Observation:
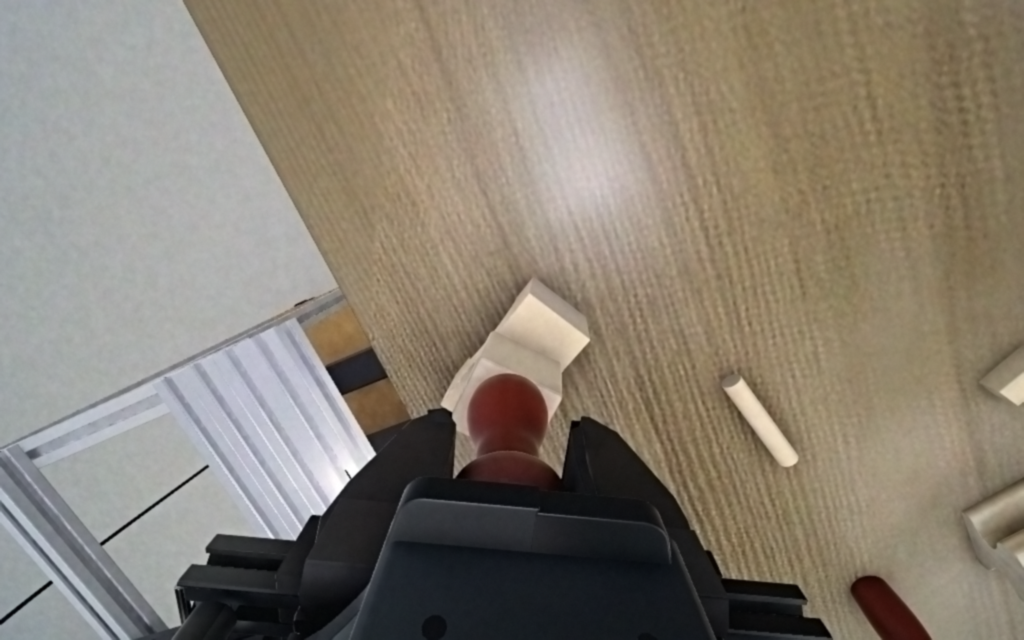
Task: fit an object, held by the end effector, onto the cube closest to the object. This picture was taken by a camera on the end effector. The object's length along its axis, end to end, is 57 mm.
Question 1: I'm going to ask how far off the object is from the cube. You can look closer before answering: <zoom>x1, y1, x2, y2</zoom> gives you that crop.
<zoom>410, 270, 680, 540</zoom>
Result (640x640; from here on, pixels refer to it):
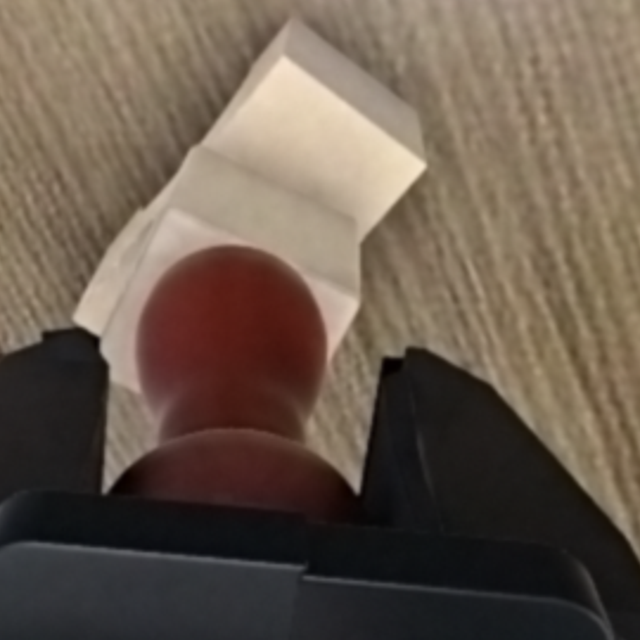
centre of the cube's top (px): (222, 339)
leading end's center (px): (231, 322)
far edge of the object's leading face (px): (213, 398)
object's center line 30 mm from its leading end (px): (231, 460)
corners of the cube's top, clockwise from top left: (165, 206), (368, 304), (275, 463), (83, 372)
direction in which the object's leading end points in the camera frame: [-0.01, -0.31, 0.95]
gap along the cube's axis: 3 mm
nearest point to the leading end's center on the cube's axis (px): (219, 350)
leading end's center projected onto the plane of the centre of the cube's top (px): (233, 312)
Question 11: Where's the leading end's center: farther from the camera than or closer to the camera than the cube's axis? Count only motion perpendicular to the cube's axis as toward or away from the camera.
closer
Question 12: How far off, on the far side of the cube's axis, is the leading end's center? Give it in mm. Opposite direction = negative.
-5
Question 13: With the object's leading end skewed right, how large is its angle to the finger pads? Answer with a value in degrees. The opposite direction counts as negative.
-2
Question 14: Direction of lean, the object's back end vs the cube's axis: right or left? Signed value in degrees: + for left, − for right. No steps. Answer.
-6
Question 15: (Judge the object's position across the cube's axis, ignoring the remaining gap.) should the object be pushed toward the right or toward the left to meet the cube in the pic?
toward the left
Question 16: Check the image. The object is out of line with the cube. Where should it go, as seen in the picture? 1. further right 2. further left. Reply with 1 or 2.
2
